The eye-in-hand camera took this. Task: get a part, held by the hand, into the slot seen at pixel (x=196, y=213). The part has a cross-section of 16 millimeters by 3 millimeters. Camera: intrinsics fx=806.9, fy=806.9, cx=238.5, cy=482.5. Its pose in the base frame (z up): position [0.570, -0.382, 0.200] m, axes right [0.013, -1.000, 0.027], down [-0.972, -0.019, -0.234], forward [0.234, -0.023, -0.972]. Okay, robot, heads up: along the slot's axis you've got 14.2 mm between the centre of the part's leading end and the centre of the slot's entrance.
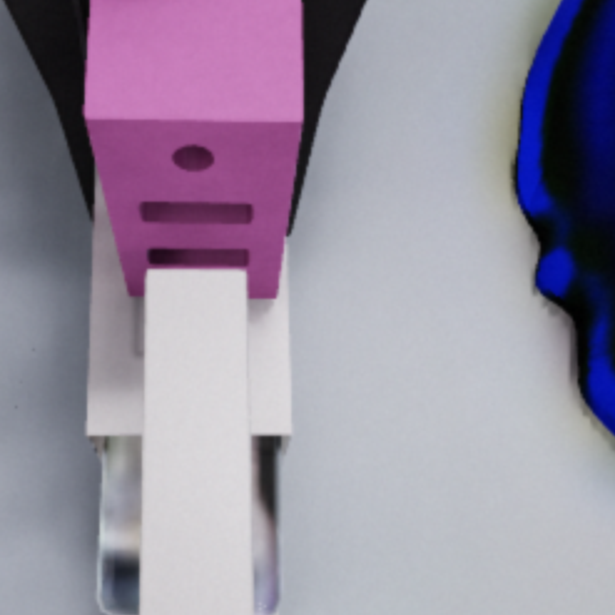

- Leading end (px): (196, 273)
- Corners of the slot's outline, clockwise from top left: (137, 201), (254, 203), (252, 224), (141, 222)
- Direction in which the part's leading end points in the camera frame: [-0.02, -0.96, 0.30]
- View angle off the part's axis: 58 degrees
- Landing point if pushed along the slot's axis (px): (198, 194)

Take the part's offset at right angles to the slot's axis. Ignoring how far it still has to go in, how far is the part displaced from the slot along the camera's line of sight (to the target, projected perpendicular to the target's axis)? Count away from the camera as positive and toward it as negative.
-6 mm

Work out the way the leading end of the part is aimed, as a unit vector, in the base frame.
[1.00, 0.03, -0.06]

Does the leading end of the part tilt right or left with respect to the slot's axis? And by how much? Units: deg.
Left, 1 degree

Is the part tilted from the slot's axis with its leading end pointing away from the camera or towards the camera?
Away

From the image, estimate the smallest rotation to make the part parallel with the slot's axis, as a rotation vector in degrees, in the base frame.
[0, -4, -1]

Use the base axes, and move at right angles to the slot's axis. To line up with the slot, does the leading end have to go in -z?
Yes
